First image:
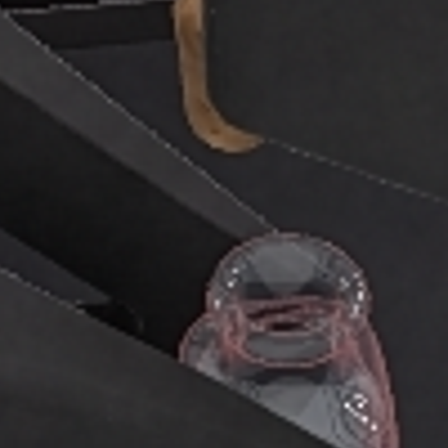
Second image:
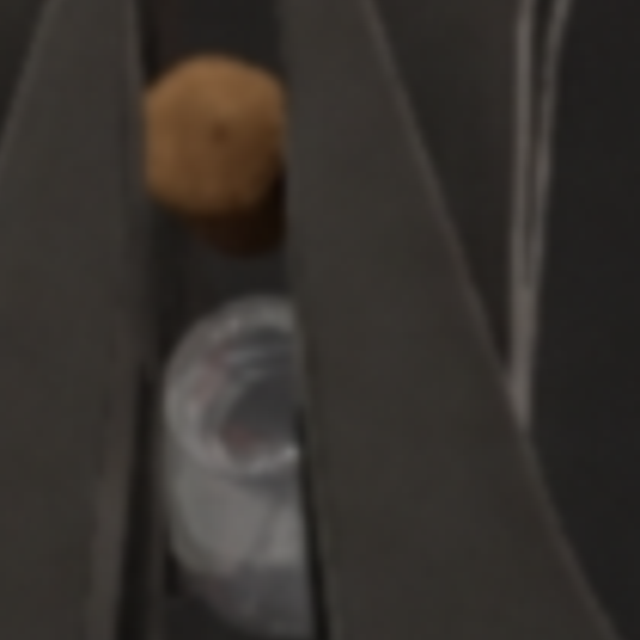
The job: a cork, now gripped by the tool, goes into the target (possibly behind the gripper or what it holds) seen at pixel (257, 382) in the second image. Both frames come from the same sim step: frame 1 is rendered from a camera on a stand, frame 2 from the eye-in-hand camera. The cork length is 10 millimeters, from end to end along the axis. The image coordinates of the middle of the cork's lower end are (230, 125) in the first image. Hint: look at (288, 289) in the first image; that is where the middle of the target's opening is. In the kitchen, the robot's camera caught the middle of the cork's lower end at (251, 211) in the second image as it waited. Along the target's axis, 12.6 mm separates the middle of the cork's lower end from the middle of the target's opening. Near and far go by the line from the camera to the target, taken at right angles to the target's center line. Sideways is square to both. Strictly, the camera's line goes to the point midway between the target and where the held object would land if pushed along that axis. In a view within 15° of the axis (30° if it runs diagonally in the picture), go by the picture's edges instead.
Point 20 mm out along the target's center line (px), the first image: (284, 56)
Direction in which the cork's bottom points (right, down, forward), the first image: [-0.16, 0.54, 0.82]
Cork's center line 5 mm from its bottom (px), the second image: (230, 173)
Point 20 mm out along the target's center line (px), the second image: (167, 199)
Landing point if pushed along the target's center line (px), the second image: (301, 324)
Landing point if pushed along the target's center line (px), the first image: (236, 266)

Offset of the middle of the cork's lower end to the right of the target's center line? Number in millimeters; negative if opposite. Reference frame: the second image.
3.4

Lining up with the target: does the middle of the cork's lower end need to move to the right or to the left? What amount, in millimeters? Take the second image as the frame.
Left, 3.4 mm

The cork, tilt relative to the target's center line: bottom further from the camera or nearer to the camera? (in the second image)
Further

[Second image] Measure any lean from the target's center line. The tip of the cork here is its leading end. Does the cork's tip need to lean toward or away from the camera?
It needs to lean toward the camera.

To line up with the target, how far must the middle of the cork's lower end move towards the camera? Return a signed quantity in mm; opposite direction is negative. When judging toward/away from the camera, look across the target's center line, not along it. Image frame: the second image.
2.0

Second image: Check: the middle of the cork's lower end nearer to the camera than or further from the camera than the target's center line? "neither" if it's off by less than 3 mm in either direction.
neither
